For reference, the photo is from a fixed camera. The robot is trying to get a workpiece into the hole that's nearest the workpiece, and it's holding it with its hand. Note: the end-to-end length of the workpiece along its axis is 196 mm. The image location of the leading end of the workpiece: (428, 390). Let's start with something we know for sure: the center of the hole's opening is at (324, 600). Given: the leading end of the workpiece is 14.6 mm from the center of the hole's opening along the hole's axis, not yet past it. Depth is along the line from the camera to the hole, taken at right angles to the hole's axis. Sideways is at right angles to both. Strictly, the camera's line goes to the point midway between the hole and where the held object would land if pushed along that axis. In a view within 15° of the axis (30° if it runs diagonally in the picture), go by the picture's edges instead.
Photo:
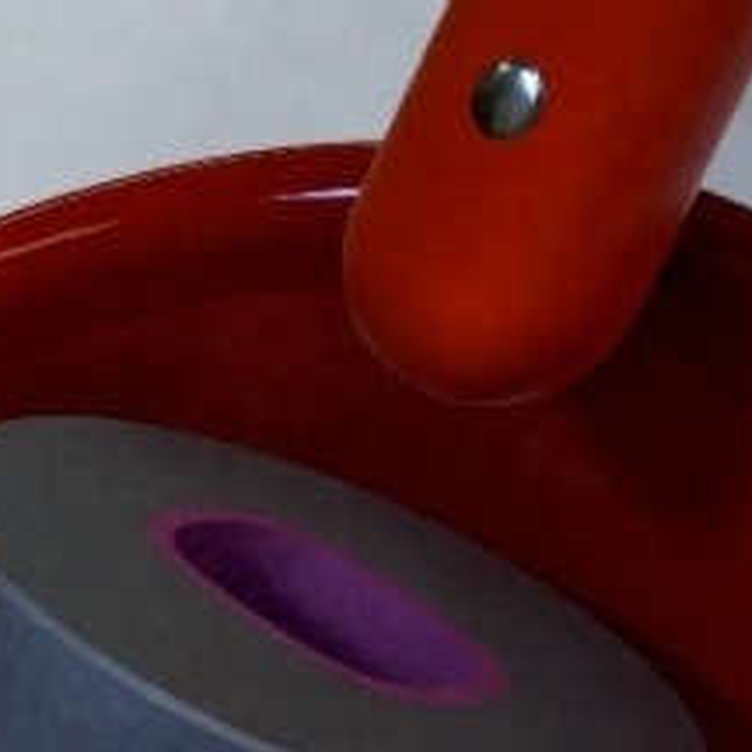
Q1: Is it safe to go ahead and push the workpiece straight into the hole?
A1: No. Shift the workpiece 1.9 mm towards the camera. Then push it straight in.

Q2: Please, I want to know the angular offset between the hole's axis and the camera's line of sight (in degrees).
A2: 71°

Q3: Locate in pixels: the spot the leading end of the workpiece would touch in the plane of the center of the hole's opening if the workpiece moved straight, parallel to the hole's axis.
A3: (329, 592)
